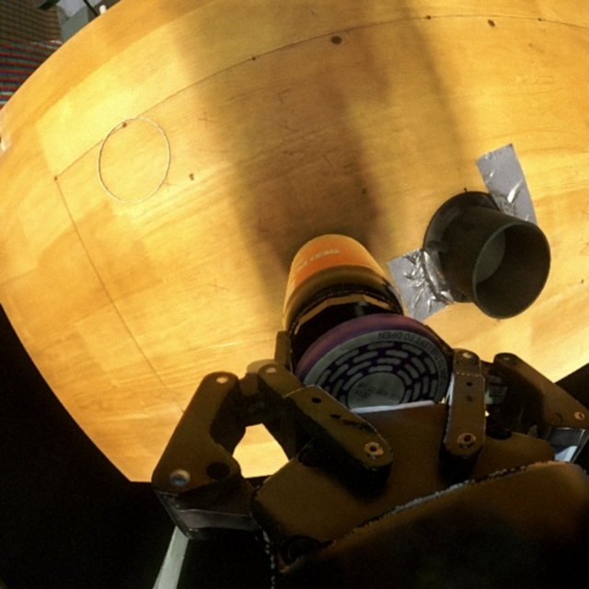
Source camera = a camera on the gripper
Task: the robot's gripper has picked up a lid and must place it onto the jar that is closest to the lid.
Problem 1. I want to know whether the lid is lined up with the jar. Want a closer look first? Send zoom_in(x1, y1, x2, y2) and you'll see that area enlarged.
zoom_in(230, 210, 520, 500)
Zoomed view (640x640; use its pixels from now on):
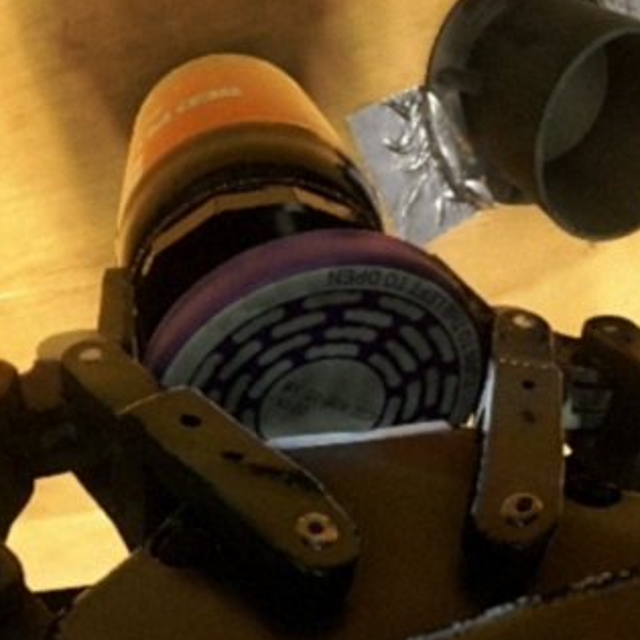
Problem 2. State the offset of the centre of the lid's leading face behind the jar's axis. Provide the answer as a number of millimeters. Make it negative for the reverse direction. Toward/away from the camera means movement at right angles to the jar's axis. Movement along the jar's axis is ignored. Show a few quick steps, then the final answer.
Leading end at (313, 385), jar at (269, 329)
Gap along the axis ≈ 18.6 mm
Pushed straight on, it lands at (298, 330)
Its miss has a component of 8.8 px away from the viewer
Scale that way ≈ 3.76 px/mm
Offset = 8.8 / 3.76 = 2.3 mm
So: 2.3
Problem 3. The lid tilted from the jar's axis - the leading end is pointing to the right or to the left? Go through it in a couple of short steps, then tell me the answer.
Leading end at (313, 385)
10 mm back along its center line: (325, 419)
If it were straight, that would be at (322, 419)
The difference has a component of 3.2 px to the right
At about 5.55 px/mm, that's 3.2 / 5.55 = 0.6 mm
Its tail end leans asin(0.6 / 10) = 3° that way, so its leading end points to the left
So: Left
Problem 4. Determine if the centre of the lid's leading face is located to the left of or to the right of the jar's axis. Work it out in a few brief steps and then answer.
Leading end at (313, 385), jar at (269, 329)
Gap along the axis ≈ 18.6 mm
Pushed straight on, it lands at (298, 330)
Its miss has a component of 28.0 px to the right
Scale that way ≈ 4.67 px/mm
Offset = 28.0 / 4.67 = 6.0 mm
So: Right
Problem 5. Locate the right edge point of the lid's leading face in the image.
(473, 332)
